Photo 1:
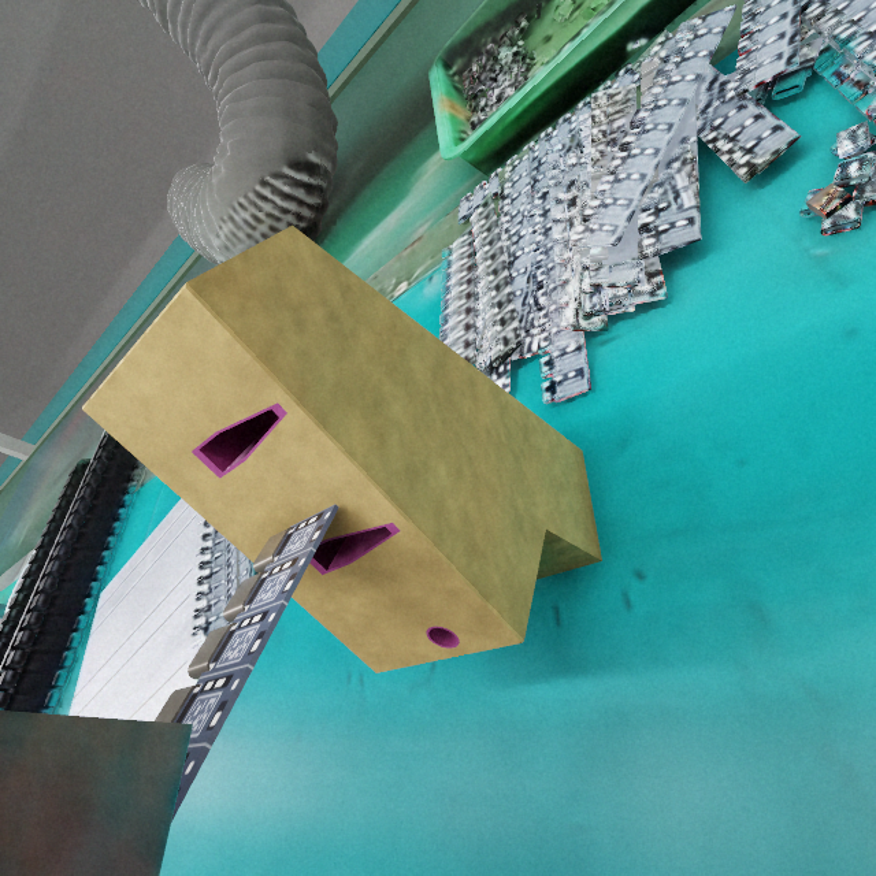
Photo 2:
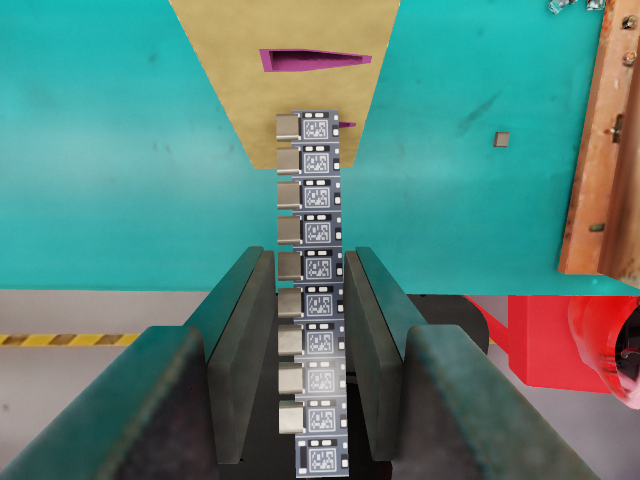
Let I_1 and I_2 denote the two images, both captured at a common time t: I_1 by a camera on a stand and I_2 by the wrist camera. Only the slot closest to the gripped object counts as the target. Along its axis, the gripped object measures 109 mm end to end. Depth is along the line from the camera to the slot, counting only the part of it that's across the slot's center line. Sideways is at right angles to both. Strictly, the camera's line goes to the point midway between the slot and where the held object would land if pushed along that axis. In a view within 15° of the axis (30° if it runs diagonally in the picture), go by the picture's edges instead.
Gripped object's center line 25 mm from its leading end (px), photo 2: (310, 187)
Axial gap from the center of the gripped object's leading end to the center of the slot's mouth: 1 mm

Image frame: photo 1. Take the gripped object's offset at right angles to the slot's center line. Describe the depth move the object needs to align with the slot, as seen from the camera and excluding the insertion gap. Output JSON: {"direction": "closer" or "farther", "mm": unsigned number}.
{"direction": "farther", "mm": 1}

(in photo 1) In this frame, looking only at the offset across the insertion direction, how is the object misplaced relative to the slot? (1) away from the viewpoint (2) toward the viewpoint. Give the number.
2
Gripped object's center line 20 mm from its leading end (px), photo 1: (258, 605)
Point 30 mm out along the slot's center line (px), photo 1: (272, 682)
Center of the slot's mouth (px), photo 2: (316, 125)
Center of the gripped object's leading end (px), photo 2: (307, 110)
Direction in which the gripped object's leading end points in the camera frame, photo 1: [0.24, -0.62, 0.75]
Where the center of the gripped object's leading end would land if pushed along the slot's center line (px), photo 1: (308, 518)
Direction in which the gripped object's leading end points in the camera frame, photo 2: [-0.04, -1.00, 0.09]

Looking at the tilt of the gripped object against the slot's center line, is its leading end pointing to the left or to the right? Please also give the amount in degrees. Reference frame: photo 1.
4° left

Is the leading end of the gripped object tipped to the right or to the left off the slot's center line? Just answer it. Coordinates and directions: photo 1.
Left
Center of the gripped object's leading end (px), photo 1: (307, 520)
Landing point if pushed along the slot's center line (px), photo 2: (307, 109)
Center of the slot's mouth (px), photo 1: (350, 546)

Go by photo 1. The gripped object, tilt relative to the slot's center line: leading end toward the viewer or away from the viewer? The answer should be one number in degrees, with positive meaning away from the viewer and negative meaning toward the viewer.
-1

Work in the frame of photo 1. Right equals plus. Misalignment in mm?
-10 mm

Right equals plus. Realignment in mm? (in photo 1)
10 mm
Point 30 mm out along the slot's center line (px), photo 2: (318, 208)

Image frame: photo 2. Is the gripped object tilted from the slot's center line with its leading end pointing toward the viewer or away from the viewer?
Toward

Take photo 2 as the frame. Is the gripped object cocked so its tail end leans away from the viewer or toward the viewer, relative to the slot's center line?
Away
